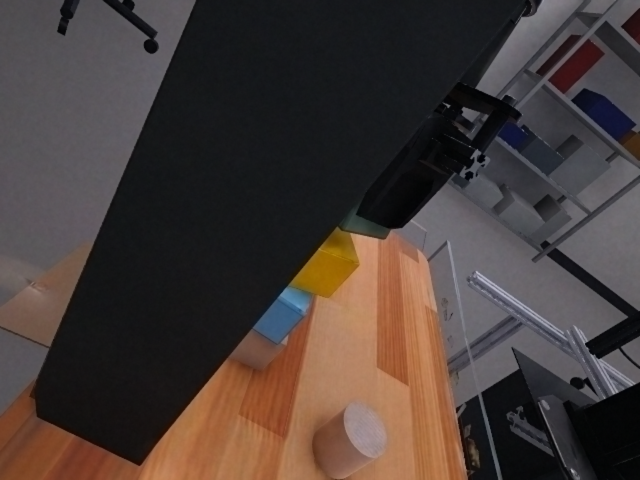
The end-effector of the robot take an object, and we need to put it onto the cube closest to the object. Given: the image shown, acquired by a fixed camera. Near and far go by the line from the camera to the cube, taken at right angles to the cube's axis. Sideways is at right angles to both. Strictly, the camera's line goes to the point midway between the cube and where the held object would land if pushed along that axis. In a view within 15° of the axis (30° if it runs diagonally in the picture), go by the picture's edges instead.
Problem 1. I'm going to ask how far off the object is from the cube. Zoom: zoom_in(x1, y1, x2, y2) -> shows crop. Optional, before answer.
zoom_in(280, 150, 430, 300)
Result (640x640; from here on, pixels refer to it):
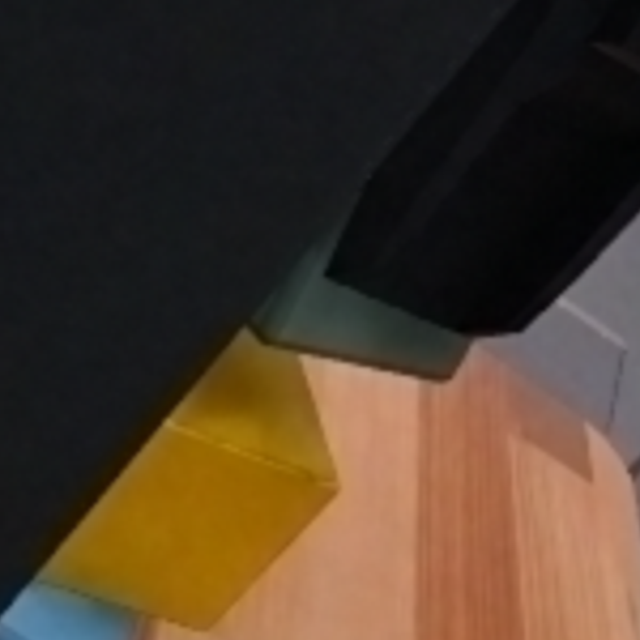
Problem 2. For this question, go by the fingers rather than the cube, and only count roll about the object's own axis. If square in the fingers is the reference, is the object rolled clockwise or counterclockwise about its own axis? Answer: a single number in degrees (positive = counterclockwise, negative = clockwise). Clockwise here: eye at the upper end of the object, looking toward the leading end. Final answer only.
8
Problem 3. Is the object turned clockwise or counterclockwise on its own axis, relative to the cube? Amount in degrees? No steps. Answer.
counterclockwise, 12 degrees
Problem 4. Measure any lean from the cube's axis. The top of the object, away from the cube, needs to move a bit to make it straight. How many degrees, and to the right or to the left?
13° to the right
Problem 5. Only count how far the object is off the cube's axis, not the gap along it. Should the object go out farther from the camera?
No
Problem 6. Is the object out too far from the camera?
Yes
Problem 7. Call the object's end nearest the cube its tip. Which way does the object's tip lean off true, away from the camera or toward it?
Toward
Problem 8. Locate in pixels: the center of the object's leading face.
(294, 308)
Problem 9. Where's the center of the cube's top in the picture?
(232, 373)
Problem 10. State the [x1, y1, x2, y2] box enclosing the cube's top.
[119, 258, 348, 491]
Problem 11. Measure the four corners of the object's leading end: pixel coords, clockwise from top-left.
(139, 226), (324, 274), (452, 390), (258, 349)
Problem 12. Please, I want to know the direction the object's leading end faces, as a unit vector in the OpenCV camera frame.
[-0.42, 0.84, 0.34]
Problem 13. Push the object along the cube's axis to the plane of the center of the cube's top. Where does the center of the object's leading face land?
(240, 370)
